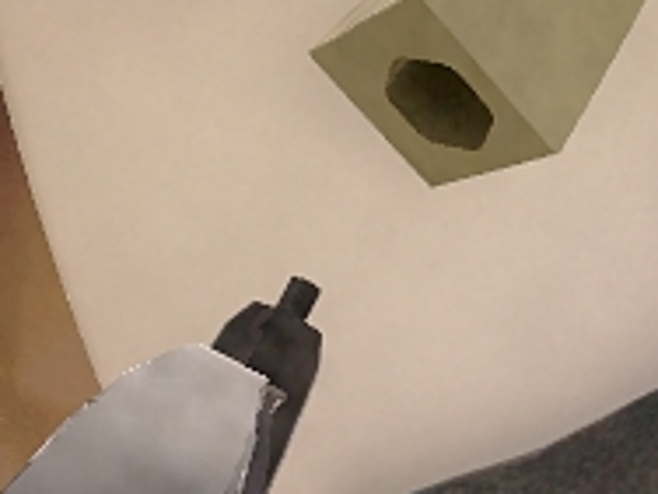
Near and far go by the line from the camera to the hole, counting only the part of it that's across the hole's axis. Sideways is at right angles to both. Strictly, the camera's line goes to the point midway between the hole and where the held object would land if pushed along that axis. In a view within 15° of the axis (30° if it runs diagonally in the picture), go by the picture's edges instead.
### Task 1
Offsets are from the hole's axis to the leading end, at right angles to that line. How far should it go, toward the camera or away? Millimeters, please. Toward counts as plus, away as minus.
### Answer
+11 mm
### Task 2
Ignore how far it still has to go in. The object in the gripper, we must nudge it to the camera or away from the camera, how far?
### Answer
To the camera, 11 mm.
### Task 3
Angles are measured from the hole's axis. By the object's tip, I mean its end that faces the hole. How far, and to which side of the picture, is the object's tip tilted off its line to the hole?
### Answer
10° to the left
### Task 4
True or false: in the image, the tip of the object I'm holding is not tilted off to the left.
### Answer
False
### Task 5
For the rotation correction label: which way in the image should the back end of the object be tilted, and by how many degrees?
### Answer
Left, 10°
